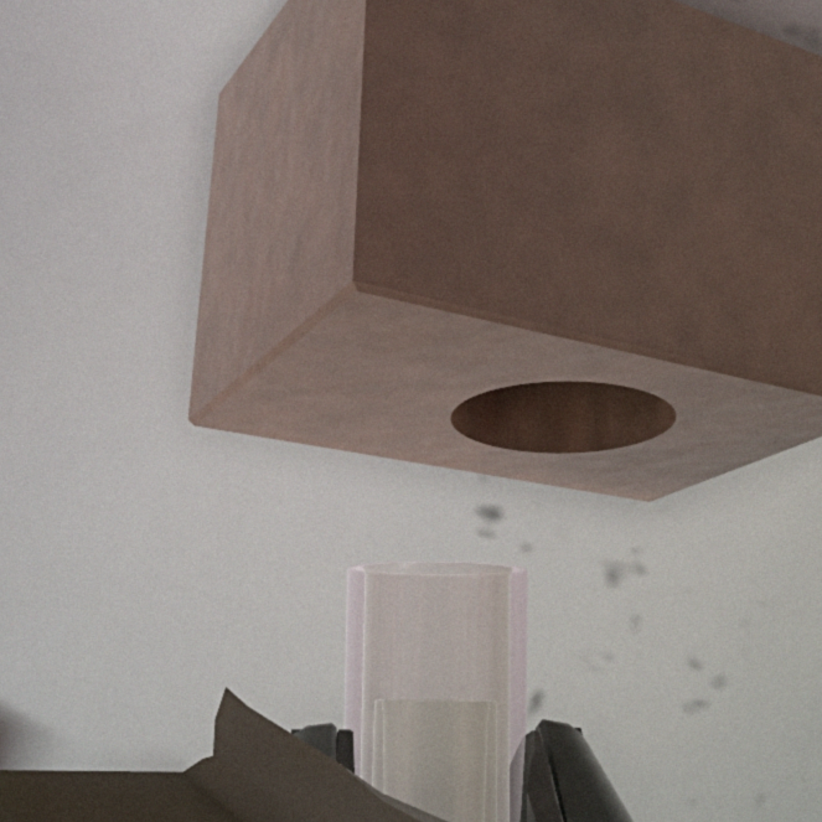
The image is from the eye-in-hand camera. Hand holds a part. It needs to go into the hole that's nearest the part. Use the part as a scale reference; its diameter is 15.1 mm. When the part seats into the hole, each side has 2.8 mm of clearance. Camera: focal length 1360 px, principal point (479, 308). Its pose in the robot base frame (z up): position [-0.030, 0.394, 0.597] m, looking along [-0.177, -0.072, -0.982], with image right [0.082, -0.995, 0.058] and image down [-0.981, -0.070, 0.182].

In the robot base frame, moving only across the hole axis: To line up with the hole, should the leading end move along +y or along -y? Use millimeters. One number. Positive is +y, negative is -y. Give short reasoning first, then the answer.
Move right ≈ 11.0 mm, along [0.09, -0.99, 0.07]
Move to the far side ≈ 6.3 mm, along [-0.55, -0.11, -0.83]
y: 11.0 × -0.99 + 6.3 × -0.11 = -11.6 mm
Final answer: -11.6
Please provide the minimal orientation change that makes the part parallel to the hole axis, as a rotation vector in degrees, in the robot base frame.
[-1, 8, 0]
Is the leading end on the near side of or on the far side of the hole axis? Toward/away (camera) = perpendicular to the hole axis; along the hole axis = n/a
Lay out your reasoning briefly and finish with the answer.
Leading end at (437, 568), hole at (562, 420)
Gap along the axis ≈ 15.2 mm
Pushed straight in, it lands at (441, 397)
Its miss has a component of 22.8 px to the near side
Scale that way ≈ 3.62 px/mm
Offset = 22.8 / 3.62 = 6.3 mm
Final answer: near side
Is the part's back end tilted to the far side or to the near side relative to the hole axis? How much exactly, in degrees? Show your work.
If it were straight, the part would be seen about 78° from end-on
It's seen about 86° from end-on
Its back end leans 86 - 78 = 8° to the far side, so its leading end points to the near side
Final answer: 8° to the far side
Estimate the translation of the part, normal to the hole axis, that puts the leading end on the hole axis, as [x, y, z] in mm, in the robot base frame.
[-2.5, -11.6, -4.4]
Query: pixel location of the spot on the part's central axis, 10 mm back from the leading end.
(436, 692)
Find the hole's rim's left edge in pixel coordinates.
(450, 419)
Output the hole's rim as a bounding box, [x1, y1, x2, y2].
[450, 381, 675, 453]
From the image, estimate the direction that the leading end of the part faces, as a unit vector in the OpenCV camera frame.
[0.01, -0.97, 0.26]
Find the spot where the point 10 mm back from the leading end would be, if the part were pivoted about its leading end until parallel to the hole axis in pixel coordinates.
(435, 691)
